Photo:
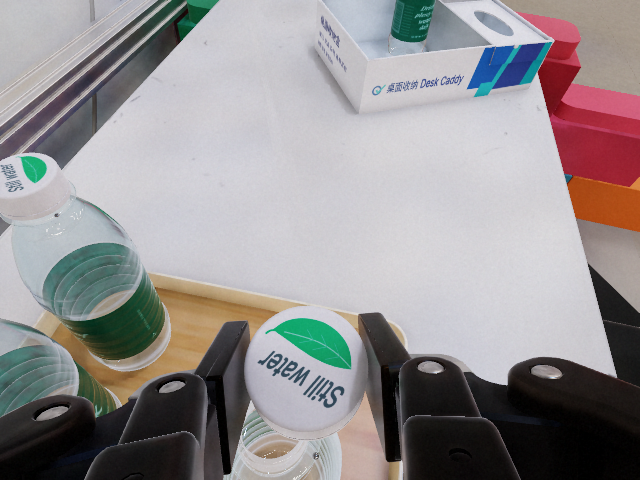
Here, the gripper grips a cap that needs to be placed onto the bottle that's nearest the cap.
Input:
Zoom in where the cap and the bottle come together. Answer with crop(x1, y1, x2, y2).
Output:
crop(200, 230, 450, 480)
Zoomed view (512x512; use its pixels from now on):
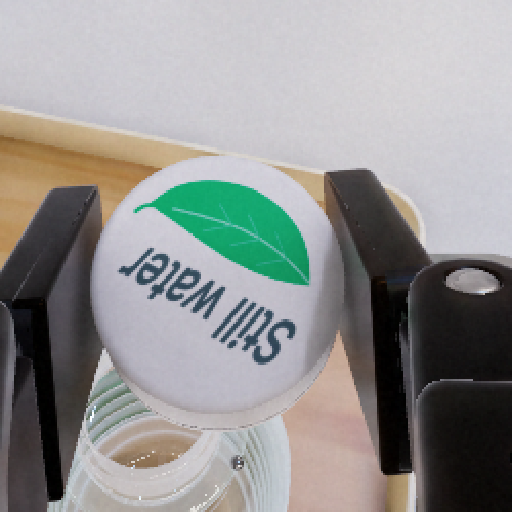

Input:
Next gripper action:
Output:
Swing the cap's back end 4 degrees to the right and 6 degrees toward the top of the picture, pivoting on its leading end. Shift the cap 10.6 mm to the left and 5.8 mm toward the bottom of the picture. Then guide it straight on.
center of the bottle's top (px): [146, 390]
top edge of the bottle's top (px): [152, 309]
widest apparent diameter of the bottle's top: 175 px
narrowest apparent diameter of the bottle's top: 160 px
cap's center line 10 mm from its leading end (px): [218, 282]
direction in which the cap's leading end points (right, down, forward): [0.00, 0.53, 0.85]

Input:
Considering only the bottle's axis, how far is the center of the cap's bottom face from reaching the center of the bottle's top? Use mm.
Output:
Unclear when looking along the axis: about 21 to 36 mm. A side view would help.
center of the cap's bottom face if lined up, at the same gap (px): [141, 342]
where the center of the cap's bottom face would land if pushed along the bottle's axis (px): [213, 354]
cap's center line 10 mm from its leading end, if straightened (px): [223, 274]
